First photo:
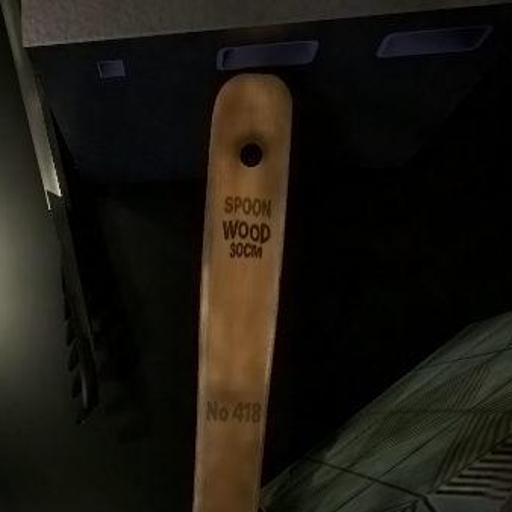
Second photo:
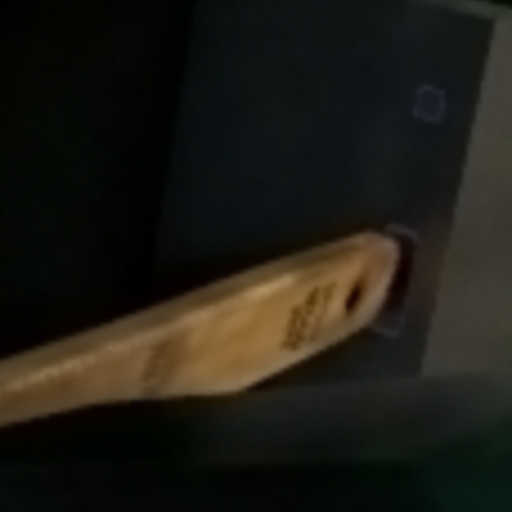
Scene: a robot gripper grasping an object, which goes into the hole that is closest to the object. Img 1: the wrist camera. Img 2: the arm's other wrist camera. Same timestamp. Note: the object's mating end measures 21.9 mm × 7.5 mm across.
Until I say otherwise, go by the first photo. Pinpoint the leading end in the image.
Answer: (253, 81)
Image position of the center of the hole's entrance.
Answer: (266, 55)
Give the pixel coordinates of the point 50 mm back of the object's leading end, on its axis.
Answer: (241, 270)
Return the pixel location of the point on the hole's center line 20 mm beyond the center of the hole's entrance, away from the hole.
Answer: (259, 143)
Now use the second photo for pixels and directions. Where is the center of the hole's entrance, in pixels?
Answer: (393, 281)
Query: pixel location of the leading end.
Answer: (380, 272)
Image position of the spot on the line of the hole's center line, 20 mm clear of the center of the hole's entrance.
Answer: (338, 294)
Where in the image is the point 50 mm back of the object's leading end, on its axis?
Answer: (266, 321)
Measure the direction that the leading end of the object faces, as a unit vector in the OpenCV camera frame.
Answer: [0.36, -0.09, 0.93]
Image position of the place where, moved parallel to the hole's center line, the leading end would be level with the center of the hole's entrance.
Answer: (395, 269)
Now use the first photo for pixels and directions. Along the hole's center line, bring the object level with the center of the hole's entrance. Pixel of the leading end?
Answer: (255, 57)
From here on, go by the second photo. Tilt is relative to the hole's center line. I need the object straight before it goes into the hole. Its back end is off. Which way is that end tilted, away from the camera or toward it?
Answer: Toward the camera.
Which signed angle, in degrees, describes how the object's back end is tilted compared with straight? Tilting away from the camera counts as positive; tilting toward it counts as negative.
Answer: -11°
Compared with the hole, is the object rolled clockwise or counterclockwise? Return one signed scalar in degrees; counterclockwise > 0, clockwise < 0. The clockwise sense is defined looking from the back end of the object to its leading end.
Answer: -6
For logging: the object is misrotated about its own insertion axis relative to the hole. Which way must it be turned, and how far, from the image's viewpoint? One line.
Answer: counterclockwise 6 degrees
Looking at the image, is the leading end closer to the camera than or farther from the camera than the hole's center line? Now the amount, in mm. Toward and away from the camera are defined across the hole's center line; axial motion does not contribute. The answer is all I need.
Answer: closer, 1.2 mm
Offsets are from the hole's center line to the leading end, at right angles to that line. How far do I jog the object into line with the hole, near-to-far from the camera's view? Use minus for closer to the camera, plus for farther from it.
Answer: +1.2 mm
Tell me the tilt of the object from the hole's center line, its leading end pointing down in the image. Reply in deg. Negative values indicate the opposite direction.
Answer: -5
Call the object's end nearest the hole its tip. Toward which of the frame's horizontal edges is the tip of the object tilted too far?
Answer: Toward the top edge
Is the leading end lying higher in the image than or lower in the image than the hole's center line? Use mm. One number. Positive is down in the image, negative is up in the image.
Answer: -2.6
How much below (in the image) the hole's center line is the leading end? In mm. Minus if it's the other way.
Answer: -2.6
